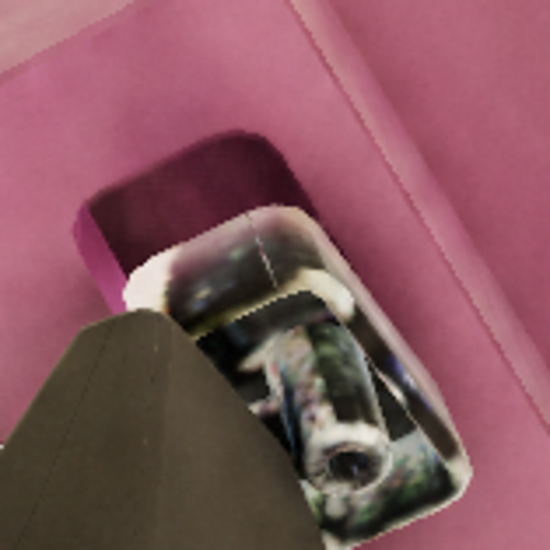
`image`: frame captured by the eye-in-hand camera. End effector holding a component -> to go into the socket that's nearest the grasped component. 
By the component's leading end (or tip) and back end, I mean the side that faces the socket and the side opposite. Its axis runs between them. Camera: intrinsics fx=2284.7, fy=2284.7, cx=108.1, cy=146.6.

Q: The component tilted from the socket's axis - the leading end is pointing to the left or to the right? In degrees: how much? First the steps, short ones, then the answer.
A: Leading end at [283, 337]
10 mm back along its center line: [315, 472]
If it were straight, that would be at [295, 447]
The difference has a component of 18.3 px to the right
At about 20.43 px/mm, that's 18.3 / 20.43 = 0.9 mm
Its back end leans asin(0.9 / 10) = 5° that way, so its leading end points to the left
Answer: left, 5°

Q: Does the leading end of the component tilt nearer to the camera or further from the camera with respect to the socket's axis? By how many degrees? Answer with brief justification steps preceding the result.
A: Leading end at [283, 337]
10 mm back along its center line: [315, 472]
If it were straight, that would be at [295, 447]
The difference has a component of 28.5 px further from the camera
At about 16.75 px/mm, that's 28.5 / 16.75 = 1.7 mm
Its back end leans asin(1.7 / 10) = 10° that way, so its leading end points nearer to the camera
Answer: nearer, 10°

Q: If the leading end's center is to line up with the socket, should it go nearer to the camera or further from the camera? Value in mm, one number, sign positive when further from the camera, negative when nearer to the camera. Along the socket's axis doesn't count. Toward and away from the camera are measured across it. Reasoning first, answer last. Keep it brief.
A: Leading end at [283, 337], socket at [240, 306]
Gap along the axis ≈ 4.1 mm
Pushed straight in, it lands at [279, 297]
Its miss has a component of 5.1 px nearer to the camera
Scale that way ≈ 15.71 px/mm
Offset = 5.1 / 15.71 = 0.3 mm
Answer: 0.3

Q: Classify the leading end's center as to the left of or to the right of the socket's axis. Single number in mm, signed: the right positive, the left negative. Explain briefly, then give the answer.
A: Leading end at [283, 337], socket at [240, 306]
Gap along the axis ≈ 4.1 mm
Pushed straight in, it lands at [279, 297]
Its miss has a component of 40.0 px to the right
Scale that way ≈ 18.42 px/mm
Offset = 40.0 / 18.42 = 2.2 mm
Answer: 2.2

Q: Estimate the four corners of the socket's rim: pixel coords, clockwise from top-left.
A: [43, 219], [253, 110], [429, 389], [227, 484]

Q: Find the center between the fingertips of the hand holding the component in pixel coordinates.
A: [184, 384]

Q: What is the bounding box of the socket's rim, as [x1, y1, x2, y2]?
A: [43, 110, 429, 484]

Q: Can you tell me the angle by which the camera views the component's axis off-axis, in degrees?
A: 43°

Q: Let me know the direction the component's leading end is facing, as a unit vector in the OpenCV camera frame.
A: [-0.10, -0.60, 0.80]

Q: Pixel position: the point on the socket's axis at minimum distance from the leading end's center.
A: [243, 346]
